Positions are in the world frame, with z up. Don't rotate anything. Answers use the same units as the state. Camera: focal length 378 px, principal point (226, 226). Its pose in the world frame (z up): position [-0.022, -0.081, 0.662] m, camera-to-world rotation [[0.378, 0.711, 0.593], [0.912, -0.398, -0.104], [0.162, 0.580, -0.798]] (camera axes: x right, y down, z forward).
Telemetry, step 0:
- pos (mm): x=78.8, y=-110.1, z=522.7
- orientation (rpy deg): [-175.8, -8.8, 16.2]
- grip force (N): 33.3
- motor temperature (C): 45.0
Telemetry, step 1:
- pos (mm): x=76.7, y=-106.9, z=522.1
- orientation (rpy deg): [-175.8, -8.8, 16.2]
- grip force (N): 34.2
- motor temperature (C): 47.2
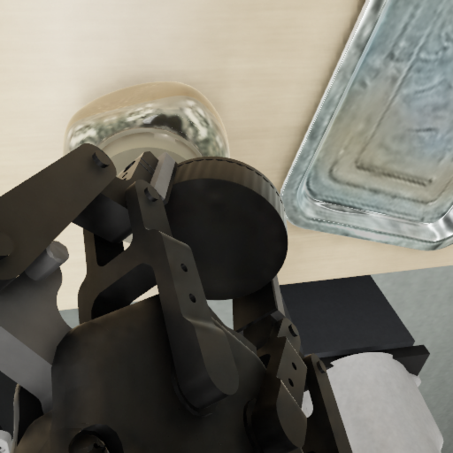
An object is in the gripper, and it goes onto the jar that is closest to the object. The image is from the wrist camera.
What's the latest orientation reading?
[-175.8, -8.8, 16.2]

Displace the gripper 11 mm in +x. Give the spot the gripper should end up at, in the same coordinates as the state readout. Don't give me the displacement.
x=87.7, y=-106.9, z=522.1

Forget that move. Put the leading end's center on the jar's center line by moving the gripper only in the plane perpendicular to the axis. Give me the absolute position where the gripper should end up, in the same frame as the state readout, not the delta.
x=63.5, y=-132.8, z=522.1

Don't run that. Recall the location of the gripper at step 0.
x=78.8, y=-110.1, z=522.7
